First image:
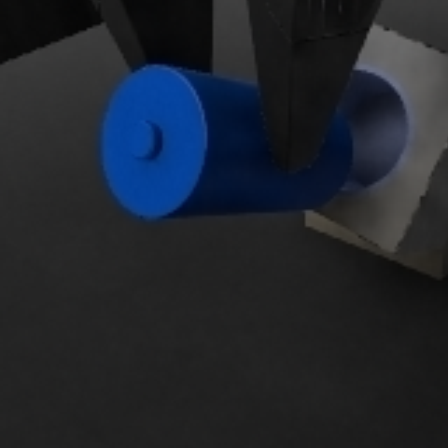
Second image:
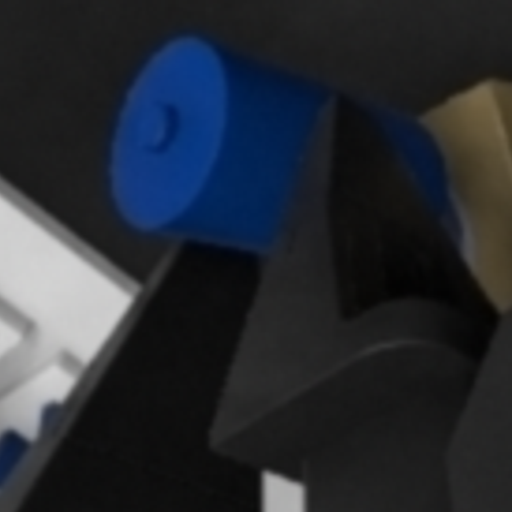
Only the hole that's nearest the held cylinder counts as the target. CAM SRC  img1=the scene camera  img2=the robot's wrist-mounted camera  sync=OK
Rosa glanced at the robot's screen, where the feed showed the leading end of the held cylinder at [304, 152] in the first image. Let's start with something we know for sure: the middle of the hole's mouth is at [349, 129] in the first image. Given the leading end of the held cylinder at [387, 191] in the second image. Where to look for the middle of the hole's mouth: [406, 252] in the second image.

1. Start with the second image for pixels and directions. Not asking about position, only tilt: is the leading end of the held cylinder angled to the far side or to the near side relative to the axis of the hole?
far side
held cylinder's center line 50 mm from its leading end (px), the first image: [177, 143]
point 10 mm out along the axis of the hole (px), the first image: [336, 125]
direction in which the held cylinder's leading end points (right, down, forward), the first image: [0.57, 0.02, 0.82]
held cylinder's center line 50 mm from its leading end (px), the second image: [202, 139]
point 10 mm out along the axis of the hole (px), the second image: [371, 252]
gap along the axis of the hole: 8.2 mm
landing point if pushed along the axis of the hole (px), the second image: [415, 193]
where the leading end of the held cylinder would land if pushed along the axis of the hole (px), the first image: [316, 154]
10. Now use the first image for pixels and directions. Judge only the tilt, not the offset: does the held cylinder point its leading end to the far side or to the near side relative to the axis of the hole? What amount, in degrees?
near side, 8°
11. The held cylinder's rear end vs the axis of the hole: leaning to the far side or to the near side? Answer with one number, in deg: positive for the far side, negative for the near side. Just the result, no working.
8
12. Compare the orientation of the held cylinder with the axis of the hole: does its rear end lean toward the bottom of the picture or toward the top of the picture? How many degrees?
down, 5°
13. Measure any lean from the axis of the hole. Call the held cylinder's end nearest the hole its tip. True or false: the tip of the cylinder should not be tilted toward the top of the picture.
True
